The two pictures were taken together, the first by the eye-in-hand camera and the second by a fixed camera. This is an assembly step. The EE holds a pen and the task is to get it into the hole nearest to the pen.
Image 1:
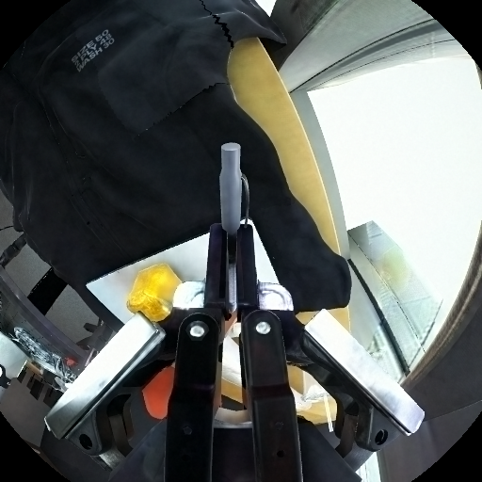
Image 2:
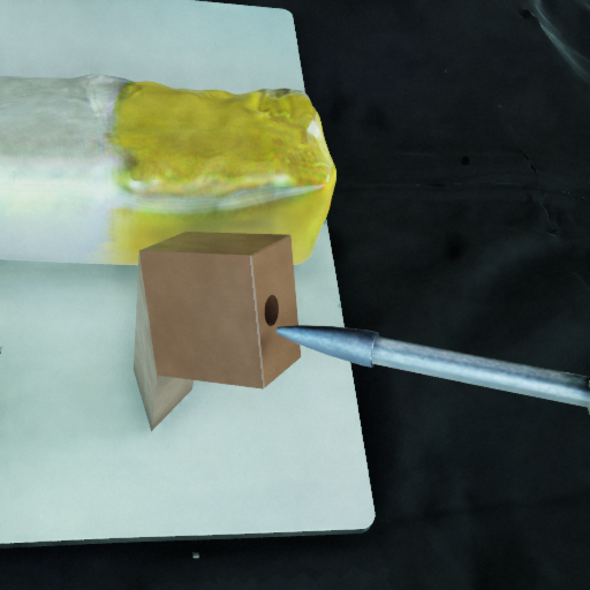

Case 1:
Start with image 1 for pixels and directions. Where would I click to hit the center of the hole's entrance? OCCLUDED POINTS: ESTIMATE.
[226, 314]
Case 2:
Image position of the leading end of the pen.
[232, 311]
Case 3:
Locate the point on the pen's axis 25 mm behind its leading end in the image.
[232, 301]
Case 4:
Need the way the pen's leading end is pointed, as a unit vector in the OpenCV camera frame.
[-0.03, 0.62, 0.78]
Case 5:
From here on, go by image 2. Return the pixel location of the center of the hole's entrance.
[271, 310]
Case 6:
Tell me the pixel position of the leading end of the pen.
[277, 330]
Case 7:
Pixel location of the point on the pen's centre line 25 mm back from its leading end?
[359, 346]
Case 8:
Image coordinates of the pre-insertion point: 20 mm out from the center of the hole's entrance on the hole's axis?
[334, 315]
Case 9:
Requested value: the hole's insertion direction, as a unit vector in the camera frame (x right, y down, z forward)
[-0.90, -0.06, 0.44]
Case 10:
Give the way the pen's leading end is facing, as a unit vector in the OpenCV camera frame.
[-0.93, -0.17, 0.32]
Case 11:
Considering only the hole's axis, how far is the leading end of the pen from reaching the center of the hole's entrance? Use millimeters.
2.8 mm
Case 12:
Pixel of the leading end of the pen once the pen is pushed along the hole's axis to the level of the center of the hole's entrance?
[269, 329]
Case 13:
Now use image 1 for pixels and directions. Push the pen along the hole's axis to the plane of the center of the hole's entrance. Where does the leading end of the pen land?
[232, 311]
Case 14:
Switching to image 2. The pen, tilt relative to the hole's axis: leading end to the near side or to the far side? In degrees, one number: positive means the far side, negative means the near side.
-7.8
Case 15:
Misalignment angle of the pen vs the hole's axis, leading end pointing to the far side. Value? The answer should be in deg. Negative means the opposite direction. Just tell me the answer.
-7.8
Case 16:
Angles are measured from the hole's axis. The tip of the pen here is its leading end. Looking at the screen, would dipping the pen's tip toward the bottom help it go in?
Yes
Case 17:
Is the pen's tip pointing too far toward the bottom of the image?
No
